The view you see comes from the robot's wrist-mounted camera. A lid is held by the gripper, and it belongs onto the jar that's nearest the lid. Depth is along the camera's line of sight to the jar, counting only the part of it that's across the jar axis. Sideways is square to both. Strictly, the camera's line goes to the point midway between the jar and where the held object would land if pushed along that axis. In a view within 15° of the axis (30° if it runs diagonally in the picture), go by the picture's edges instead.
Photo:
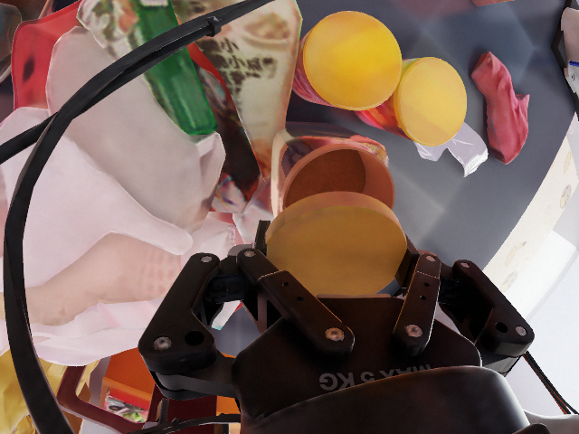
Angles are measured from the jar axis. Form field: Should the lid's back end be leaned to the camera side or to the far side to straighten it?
The back end should be leaned 5° to the camera side.
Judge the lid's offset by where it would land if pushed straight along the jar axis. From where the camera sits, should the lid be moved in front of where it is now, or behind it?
in front
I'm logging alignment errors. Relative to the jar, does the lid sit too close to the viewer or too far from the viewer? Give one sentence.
It sits too far from the viewer.
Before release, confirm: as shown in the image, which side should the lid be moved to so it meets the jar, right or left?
Right
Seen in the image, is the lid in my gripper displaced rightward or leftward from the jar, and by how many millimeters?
Leftward, 18.1 mm
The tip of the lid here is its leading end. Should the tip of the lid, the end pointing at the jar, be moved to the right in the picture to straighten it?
No
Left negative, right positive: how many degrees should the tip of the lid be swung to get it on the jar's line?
-14°
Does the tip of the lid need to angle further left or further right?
Further left
